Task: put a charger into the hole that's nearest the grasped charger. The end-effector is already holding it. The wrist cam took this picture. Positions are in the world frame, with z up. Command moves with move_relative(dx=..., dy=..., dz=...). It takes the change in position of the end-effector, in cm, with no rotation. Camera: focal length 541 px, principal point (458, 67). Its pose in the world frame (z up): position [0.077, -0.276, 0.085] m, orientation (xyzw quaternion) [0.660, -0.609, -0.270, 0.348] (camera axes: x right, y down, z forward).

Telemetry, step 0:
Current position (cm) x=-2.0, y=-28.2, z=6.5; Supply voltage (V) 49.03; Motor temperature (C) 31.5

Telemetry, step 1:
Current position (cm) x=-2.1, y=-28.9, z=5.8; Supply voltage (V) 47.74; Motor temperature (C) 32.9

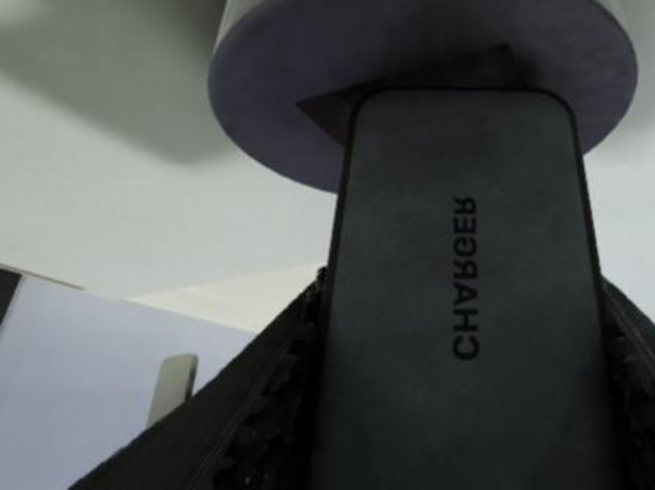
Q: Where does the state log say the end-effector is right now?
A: x=-2.1, y=-28.9, z=5.8
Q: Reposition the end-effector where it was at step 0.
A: move_relative(dx=0.1, dy=0.7, dz=0.7)
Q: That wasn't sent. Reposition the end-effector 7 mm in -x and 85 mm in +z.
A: move_relative(dx=-0.7, dy=0.0, dz=8.5)
